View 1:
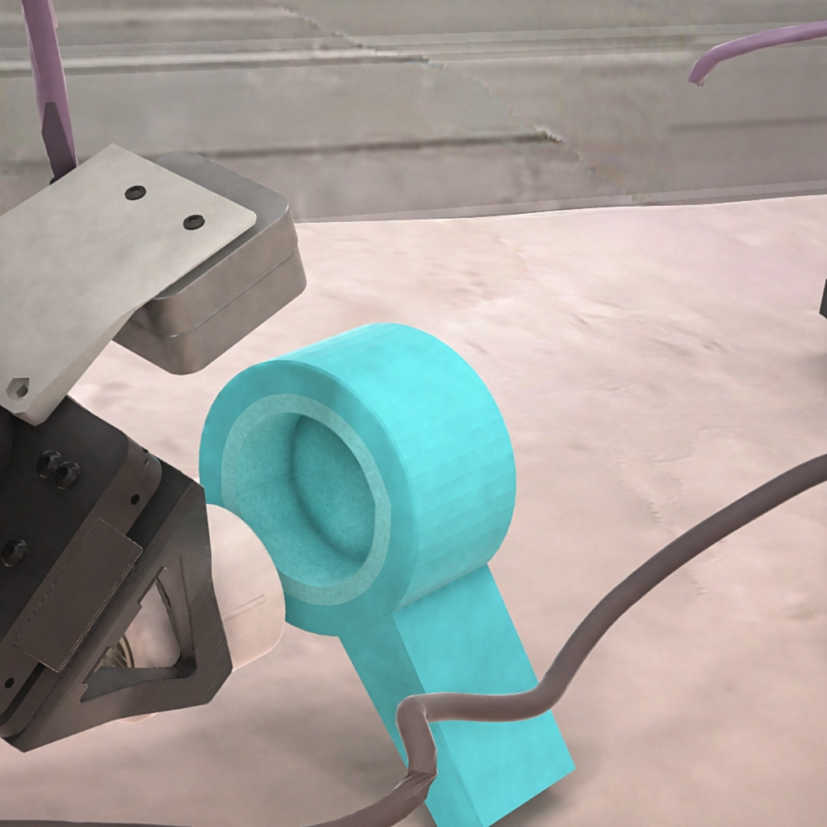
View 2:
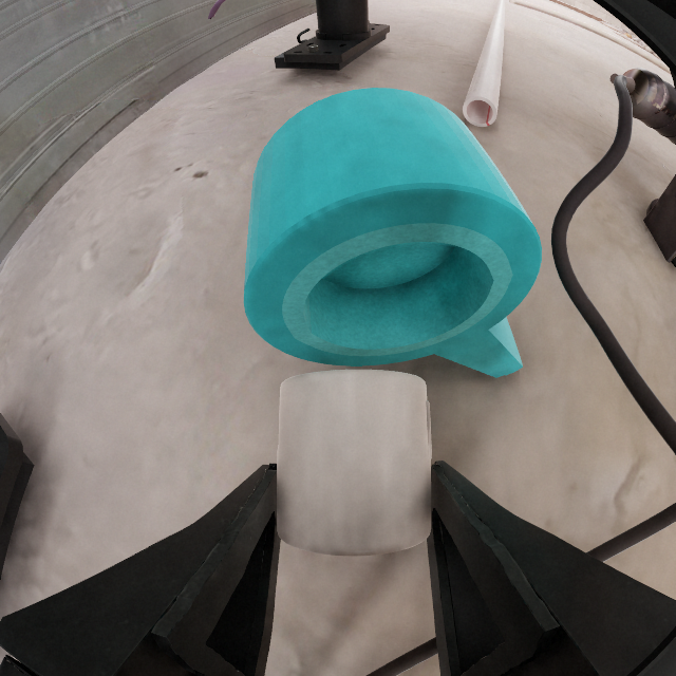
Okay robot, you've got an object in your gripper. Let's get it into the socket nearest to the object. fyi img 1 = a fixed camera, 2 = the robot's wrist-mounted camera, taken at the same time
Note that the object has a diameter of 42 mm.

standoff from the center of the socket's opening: 9.4 mm
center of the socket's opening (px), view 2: (400, 307)
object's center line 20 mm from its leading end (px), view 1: (171, 609)
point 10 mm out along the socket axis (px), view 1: (277, 511)
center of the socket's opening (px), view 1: (303, 500)
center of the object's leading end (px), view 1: (232, 578)
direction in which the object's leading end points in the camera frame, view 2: [0.00, -0.95, 0.32]
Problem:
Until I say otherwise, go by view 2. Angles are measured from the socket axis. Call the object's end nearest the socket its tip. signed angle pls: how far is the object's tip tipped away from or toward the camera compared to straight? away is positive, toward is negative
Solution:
-7°
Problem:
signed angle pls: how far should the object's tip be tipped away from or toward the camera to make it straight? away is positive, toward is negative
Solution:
+7°
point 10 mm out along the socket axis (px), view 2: (408, 345)
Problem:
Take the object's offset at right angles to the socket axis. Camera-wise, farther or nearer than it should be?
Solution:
Farther
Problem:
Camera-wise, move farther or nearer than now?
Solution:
Nearer
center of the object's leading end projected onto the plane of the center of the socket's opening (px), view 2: (349, 355)
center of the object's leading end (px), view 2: (353, 385)
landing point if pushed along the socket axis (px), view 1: (256, 567)
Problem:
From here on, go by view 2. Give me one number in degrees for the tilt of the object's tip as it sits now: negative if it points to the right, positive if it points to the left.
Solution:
-7°
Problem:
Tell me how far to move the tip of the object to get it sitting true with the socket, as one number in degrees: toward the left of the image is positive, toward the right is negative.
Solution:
7°
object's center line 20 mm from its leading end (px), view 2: (353, 455)
